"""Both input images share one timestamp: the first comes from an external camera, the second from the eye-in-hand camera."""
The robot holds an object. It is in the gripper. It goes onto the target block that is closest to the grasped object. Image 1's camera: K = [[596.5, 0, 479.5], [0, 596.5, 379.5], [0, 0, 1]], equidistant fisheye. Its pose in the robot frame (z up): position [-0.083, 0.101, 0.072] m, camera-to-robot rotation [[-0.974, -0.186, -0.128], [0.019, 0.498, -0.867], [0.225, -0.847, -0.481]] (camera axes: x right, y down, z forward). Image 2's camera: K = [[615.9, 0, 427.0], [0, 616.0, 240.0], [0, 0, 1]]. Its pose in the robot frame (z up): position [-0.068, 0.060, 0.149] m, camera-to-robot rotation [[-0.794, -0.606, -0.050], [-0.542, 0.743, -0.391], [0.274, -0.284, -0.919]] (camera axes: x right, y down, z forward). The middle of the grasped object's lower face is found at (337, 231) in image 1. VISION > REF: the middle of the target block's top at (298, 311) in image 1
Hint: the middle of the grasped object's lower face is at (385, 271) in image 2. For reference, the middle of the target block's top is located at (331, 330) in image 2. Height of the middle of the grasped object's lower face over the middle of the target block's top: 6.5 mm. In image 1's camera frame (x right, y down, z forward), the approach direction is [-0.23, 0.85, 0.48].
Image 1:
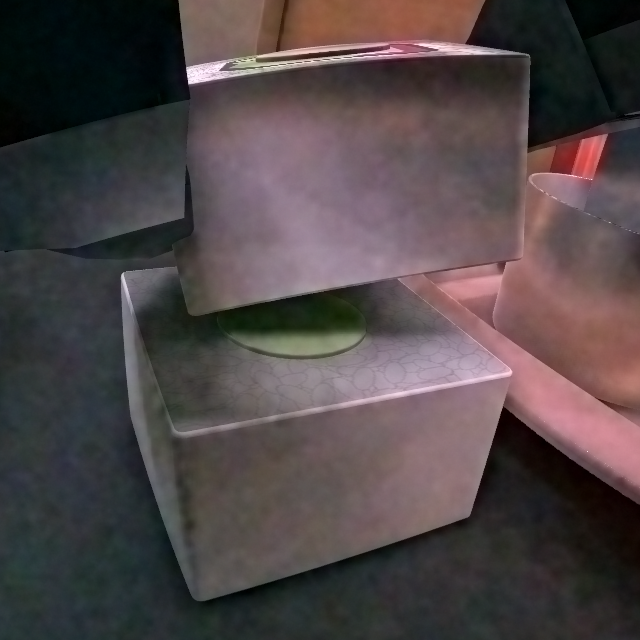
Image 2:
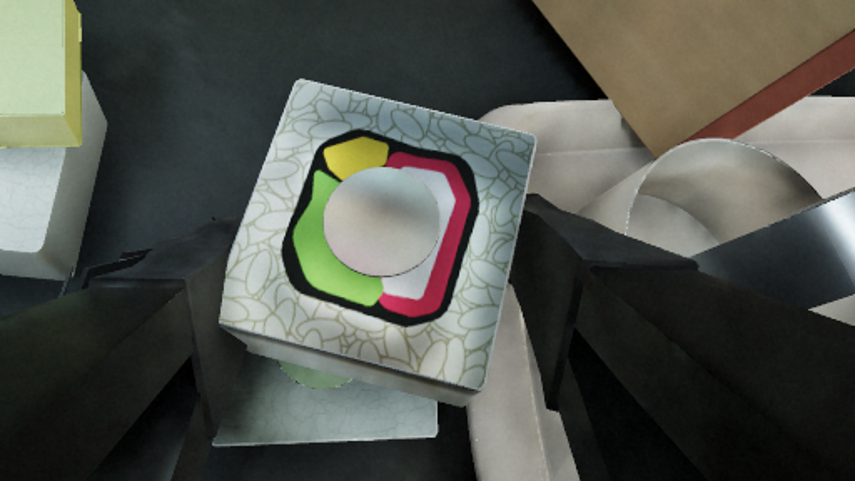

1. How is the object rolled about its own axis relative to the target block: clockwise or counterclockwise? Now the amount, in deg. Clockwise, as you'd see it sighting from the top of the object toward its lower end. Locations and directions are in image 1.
16° clockwise

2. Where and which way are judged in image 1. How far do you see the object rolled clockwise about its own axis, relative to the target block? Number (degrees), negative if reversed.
16

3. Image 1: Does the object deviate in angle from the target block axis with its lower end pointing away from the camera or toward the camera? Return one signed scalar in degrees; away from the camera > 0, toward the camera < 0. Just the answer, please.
3

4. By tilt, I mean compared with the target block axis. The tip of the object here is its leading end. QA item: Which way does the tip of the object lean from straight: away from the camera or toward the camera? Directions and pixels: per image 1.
The tip leans 3° away from the camera.

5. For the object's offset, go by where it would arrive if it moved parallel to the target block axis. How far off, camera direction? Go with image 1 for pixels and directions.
12 mm too far from the camera.

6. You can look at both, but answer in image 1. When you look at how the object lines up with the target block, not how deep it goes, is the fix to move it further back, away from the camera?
No

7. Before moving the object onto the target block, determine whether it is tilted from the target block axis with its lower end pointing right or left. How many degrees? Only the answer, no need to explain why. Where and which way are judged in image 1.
13° right

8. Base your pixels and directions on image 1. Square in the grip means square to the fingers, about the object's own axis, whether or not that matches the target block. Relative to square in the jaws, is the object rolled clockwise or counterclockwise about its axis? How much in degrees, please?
16° clockwise

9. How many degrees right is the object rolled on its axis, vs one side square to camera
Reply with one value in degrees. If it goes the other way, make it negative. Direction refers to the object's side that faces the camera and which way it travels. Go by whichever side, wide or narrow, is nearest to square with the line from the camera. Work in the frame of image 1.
6
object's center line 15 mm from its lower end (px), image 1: (327, 118)
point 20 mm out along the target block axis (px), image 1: (320, 140)
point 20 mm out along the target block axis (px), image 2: (349, 309)
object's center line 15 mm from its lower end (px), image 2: (383, 241)
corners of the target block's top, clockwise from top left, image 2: (221, 223), (432, 233), (440, 438), (207, 448)
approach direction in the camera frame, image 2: [-0.27, 0.28, 0.92]
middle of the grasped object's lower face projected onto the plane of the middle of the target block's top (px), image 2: (378, 279)
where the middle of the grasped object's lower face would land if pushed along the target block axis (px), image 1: (330, 276)

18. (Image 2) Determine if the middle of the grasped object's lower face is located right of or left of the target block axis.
right
